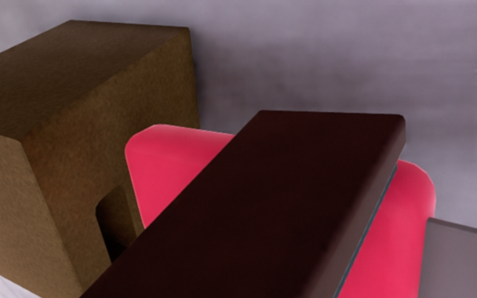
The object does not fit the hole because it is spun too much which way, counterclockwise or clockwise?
clockwise

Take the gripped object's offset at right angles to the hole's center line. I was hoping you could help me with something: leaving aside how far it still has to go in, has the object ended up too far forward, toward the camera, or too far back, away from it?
forward

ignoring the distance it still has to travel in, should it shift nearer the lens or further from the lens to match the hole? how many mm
further from the lens, 20 mm

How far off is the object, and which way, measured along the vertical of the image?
15 mm toward the top

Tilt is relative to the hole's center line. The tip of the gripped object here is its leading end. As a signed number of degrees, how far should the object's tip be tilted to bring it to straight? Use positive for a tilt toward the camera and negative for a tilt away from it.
+13°

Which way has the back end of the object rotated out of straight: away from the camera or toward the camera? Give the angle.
Toward the camera, 13°

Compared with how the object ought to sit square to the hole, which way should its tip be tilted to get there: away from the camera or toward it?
Toward it
